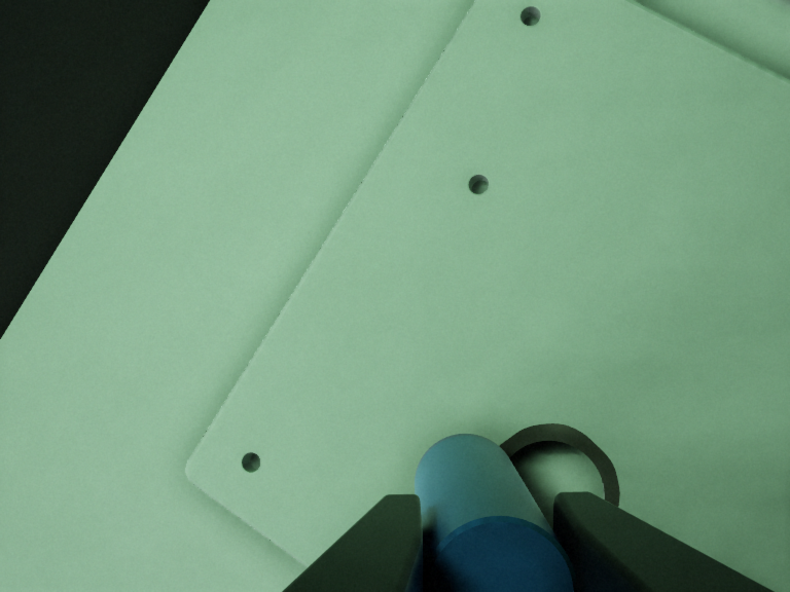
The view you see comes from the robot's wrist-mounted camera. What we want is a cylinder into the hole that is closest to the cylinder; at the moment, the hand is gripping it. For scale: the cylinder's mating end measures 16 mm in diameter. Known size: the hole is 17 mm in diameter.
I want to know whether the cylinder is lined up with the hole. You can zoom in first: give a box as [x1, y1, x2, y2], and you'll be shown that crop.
[220, 172, 640, 592]
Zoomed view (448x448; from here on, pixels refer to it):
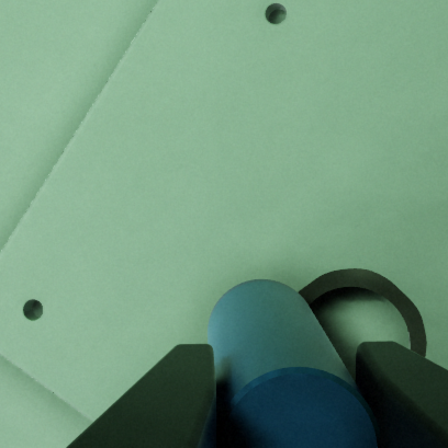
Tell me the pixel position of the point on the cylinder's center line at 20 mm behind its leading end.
(272, 367)
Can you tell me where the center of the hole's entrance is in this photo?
(352, 344)
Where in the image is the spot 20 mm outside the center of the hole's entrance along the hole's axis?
(348, 362)
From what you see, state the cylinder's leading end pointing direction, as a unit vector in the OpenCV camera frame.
[0.01, -0.01, 1.00]
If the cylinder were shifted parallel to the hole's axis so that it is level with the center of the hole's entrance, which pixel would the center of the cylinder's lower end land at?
(265, 328)
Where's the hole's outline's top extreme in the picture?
(351, 286)
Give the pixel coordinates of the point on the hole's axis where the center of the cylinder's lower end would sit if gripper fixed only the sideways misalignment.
(351, 348)
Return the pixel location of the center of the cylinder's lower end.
(261, 332)
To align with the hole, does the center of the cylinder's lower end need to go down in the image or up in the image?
Down
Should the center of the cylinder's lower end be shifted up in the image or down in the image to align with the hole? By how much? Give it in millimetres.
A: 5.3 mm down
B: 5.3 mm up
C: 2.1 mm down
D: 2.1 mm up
C
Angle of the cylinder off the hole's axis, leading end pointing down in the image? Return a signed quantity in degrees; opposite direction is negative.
-6.6
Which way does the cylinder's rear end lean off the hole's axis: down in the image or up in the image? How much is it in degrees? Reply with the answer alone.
6.6 degrees down
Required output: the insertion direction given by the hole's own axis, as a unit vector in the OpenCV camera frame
[0.19, 0.10, 0.98]
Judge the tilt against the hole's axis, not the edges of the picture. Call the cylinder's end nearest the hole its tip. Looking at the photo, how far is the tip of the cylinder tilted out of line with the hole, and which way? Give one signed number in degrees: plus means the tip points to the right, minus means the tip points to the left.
-10.5°
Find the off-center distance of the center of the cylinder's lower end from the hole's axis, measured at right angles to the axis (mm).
13.2
